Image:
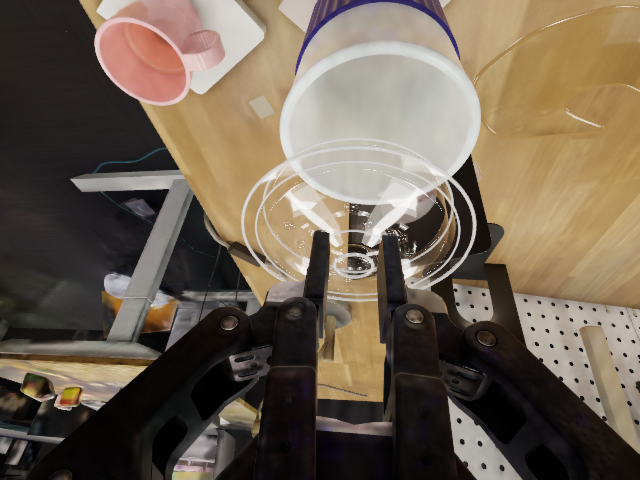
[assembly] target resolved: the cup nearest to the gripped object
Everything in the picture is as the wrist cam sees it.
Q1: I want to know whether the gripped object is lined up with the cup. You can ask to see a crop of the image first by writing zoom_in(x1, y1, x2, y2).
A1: zoom_in(210, 0, 560, 350)
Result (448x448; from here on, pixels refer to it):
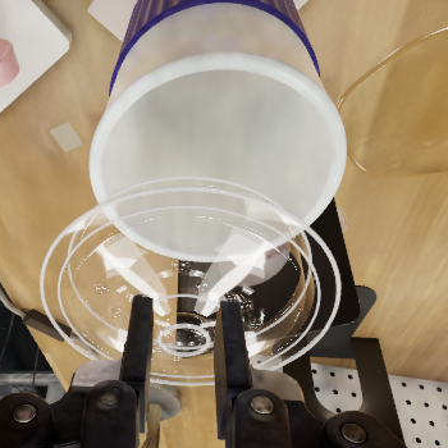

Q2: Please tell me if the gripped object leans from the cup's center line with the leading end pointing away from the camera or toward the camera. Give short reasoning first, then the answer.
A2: Leading end at [186, 277]
20 mm back along its center line: [184, 322]
If it were straight, that would be at [184, 326]
The difference has a component of 3.2 px toward the camera
At about 1.71 px/mm, that's 3.2 / 1.71 = 1.9 mm
Its tail end leans asin(1.9 / 20) = 5° that way, so its leading end points away from the camera
=> away

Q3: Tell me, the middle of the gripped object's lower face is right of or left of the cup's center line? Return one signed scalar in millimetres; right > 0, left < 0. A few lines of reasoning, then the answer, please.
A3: Leading end at [186, 277], cup at [212, 182]
Gap along the axis ≈ 33.1 mm
Pushed straight on, it lands at [187, 210]
Its miss has a component of 25.2 px left
Scale that way ≈ 2.71 px/mm
Offset = 25.2 / 2.71 = 9.3 mm
=> -9.3

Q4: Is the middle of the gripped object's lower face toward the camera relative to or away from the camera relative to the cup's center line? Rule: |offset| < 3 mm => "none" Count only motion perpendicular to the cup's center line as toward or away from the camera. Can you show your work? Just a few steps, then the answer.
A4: Leading end at [186, 277], cup at [212, 182]
Gap along the axis ≈ 33.1 mm
Pushed straight on, it lands at [187, 210]
Its miss has a component of 27.2 px away from the camera
Scale that way ≈ 2.06 px/mm
Offset = 27.2 / 2.06 = 13.2 mm
=> away

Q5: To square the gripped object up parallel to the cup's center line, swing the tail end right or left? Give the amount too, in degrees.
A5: 0°

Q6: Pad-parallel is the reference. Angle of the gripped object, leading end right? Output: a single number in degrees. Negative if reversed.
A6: 0
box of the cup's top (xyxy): [89, 56, 346, 263]
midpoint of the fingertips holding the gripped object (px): [184, 319]
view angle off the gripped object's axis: 46°
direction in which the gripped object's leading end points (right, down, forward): [0.09, -0.76, 0.64]
